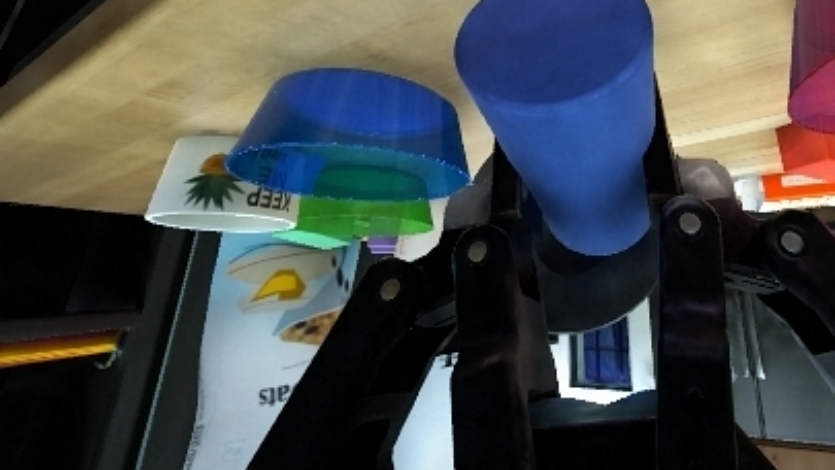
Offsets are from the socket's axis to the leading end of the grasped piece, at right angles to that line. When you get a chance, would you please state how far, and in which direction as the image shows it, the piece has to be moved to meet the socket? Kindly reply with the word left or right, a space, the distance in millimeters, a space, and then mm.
left 12.3 mm
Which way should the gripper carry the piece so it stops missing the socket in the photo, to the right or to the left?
It should carry it to the left.
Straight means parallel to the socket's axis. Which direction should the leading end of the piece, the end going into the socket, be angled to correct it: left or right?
left
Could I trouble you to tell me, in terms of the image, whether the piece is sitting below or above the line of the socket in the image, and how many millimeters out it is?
Above, 3.8 mm
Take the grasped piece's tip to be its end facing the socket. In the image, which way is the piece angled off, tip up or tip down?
Tip down
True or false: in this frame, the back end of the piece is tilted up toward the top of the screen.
True
